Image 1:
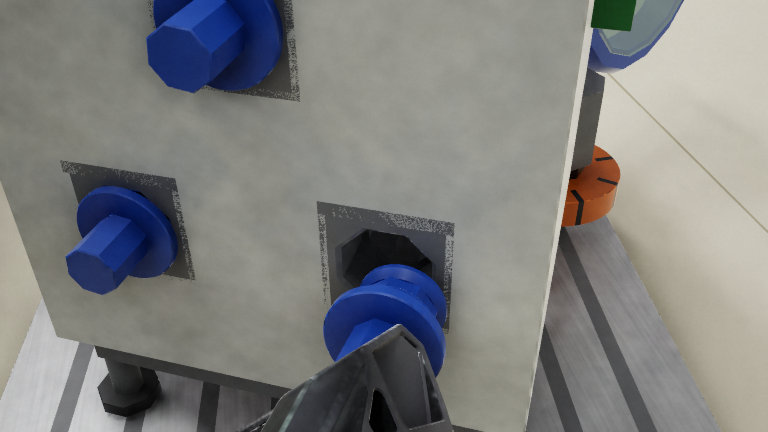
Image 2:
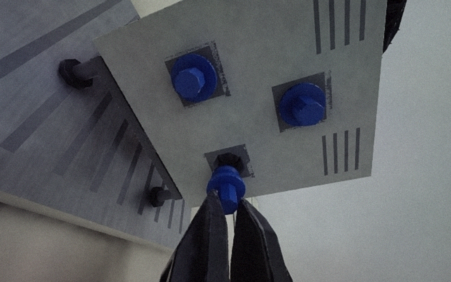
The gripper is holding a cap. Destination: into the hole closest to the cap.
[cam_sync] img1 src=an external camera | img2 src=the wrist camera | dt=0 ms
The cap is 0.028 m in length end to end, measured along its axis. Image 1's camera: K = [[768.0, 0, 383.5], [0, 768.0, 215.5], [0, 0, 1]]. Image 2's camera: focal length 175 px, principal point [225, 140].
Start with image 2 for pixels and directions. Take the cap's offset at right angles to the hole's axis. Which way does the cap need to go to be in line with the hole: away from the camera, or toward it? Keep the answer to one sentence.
It needs to go toward the camera.
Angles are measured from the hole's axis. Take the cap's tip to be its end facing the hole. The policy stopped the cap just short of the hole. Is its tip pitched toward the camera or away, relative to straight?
Its tip is pitched away from the camera.
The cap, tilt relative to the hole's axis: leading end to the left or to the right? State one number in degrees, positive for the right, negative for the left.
-5
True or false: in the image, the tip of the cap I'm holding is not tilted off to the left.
False
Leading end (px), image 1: [405, 297]
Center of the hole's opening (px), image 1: [385, 272]
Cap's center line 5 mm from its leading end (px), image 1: [398, 312]
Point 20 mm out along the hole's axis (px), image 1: [354, 342]
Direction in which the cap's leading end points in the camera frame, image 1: [0.30, -0.47, 0.83]
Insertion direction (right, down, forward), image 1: [0.28, -0.56, 0.78]
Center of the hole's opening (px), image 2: [227, 165]
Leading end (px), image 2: [225, 175]
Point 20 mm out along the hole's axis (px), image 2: [226, 187]
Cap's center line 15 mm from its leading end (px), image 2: [226, 190]
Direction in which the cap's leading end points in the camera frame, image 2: [-0.04, -0.43, 0.90]
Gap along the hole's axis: 2.5 mm
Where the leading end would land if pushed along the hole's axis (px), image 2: [225, 172]
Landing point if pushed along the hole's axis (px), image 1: [408, 289]
